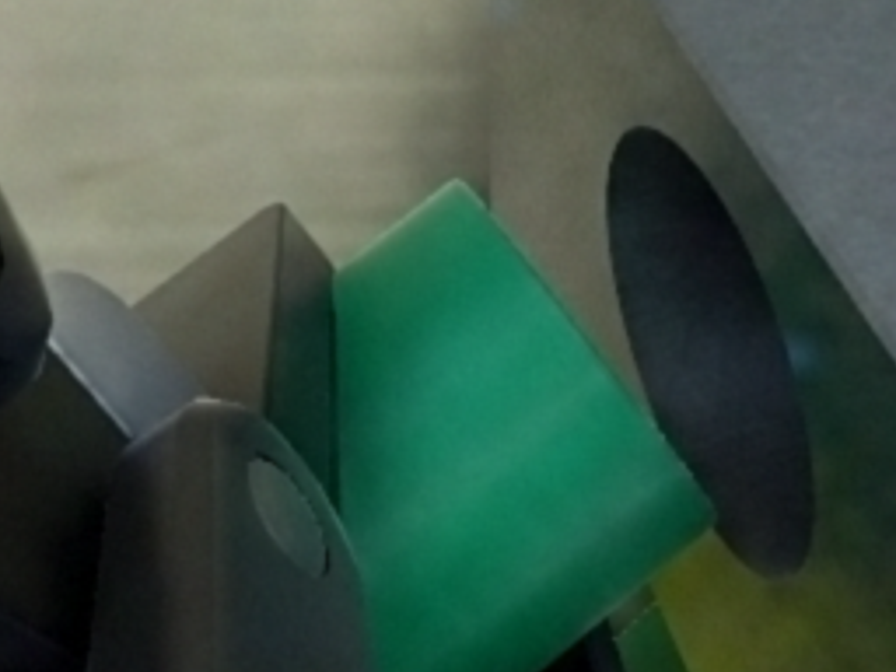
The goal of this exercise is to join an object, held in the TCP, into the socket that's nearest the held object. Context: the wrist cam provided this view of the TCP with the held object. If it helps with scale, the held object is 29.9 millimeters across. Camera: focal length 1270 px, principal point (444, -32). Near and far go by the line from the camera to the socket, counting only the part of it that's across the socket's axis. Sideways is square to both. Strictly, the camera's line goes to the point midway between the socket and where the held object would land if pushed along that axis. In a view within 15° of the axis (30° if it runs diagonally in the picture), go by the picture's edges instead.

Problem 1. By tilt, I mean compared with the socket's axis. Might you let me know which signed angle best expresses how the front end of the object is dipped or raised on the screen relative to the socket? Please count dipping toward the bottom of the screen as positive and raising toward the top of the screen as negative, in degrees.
-22°
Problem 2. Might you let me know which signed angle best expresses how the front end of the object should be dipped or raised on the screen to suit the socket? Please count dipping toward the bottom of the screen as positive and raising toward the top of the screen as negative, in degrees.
+22°
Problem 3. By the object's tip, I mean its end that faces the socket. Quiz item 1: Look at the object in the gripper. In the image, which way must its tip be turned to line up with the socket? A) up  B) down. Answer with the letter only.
B
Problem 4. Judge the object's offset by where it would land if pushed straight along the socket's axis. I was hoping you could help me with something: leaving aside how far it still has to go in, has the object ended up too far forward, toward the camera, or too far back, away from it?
back
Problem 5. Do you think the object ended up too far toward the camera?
No
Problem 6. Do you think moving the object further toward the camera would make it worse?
No
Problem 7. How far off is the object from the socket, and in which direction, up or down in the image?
2.4 mm up
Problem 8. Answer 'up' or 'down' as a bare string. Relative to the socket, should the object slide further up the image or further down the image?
down
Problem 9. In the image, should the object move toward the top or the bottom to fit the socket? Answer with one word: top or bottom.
bottom
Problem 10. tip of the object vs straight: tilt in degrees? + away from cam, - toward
-13°
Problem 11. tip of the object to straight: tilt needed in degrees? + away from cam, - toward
+13°
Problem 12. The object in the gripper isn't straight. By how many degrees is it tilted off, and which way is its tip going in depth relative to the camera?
13°, tip toward the camera
